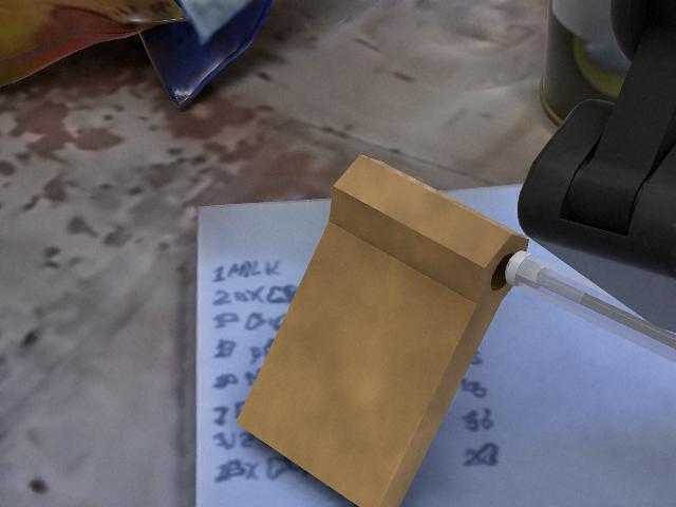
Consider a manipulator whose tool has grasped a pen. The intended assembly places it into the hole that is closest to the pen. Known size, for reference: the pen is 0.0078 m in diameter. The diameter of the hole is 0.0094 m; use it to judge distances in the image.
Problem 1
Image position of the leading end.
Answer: [513, 265]
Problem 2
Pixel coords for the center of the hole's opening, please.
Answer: [503, 271]
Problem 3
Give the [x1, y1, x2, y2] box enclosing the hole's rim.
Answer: [490, 252, 516, 290]
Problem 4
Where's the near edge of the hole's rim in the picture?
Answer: [495, 267]
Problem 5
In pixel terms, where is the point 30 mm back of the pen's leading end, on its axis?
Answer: [633, 322]
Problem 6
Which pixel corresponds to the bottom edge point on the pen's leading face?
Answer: [505, 281]
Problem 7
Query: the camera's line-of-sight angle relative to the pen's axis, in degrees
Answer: 67°
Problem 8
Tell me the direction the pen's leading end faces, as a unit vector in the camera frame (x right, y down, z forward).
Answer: [-0.78, -0.39, 0.50]
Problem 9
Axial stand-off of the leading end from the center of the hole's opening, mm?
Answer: 2.6 mm
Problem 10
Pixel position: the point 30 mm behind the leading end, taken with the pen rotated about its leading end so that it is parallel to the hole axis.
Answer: [630, 328]
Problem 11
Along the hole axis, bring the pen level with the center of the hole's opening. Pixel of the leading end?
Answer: [503, 260]
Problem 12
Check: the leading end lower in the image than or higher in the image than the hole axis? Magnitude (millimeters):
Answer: Higher, 2.2 mm
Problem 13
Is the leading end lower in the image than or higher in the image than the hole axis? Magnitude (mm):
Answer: Higher, 2.2 mm
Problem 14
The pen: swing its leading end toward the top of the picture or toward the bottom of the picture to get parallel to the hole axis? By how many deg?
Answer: Up, 3°
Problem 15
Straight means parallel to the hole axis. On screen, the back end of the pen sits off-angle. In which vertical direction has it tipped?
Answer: Up
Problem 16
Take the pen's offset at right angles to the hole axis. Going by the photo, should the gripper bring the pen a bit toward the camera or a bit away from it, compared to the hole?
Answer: A bit away from the camera, 3.1 mm.
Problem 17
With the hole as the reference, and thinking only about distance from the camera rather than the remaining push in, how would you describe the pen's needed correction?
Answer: Further from the camera
